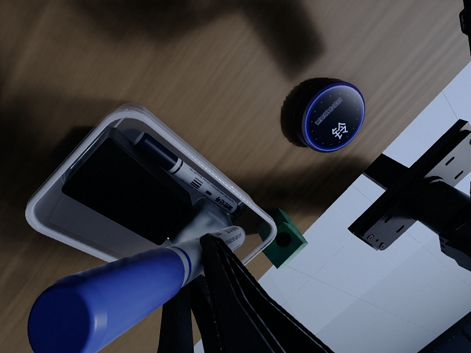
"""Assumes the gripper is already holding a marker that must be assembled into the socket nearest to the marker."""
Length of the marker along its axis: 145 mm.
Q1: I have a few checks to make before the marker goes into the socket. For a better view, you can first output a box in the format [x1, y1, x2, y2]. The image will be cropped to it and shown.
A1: [210, 180, 330, 300]
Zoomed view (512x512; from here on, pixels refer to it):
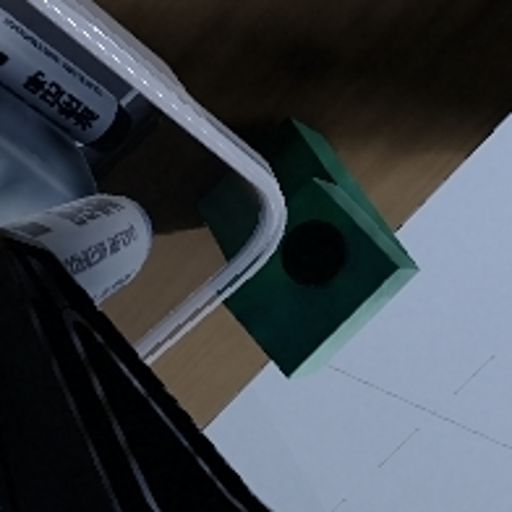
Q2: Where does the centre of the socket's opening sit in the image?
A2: [312, 252]
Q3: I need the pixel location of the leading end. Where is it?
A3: [111, 237]
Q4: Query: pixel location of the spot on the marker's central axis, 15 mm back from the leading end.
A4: [87, 250]
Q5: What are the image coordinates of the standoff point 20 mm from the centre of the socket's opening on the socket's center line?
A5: [290, 250]
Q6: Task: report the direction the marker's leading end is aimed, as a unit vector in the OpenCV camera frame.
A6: [0.25, 0.08, 0.96]
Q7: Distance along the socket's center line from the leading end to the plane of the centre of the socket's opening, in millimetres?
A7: Can't tell exactly at this size: roughly 91 to 123 mm. A closer look would settle it.
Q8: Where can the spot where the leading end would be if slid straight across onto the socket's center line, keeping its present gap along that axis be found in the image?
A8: [128, 229]
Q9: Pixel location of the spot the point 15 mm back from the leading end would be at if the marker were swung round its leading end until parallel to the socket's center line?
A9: [72, 233]
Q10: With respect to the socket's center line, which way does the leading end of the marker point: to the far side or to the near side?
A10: far side
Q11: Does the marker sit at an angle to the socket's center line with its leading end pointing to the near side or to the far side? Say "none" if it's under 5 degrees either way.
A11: far side
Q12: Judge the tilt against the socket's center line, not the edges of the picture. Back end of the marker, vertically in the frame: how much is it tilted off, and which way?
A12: 9°, down
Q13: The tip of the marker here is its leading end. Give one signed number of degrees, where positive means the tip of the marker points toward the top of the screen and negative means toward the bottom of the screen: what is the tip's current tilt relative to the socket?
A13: 9
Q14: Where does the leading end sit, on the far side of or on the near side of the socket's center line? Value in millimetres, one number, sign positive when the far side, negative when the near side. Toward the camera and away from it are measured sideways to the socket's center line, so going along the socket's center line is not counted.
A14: +3.0
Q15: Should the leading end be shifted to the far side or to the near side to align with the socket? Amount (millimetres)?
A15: 3.0 mm to the near side
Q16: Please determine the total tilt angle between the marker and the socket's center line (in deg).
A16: 14
